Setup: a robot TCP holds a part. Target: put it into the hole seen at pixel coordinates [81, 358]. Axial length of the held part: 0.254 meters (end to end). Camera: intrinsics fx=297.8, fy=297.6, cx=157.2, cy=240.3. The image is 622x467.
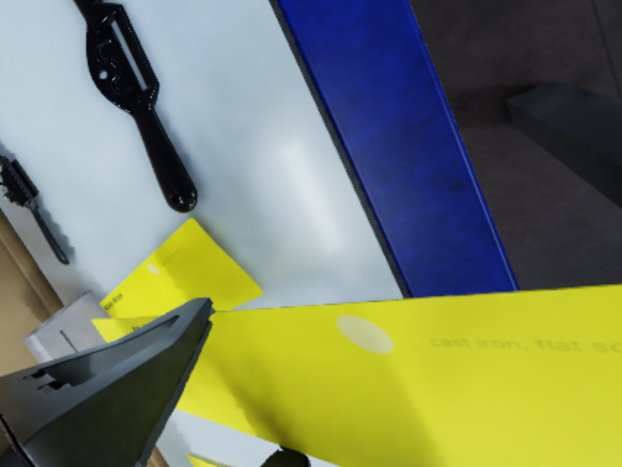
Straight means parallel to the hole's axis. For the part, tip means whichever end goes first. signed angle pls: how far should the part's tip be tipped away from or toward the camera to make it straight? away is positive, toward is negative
-4°
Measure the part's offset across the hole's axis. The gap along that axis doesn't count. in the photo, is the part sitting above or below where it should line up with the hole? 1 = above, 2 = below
2
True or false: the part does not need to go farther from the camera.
False
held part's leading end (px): [118, 358]
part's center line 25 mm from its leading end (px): [134, 361]
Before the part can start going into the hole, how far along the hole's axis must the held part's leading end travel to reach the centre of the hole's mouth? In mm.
Hard to tell from this far: probably 84 to 121 mm. A closer look would settle it.
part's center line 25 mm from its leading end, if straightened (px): [135, 356]
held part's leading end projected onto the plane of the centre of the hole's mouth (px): [64, 365]
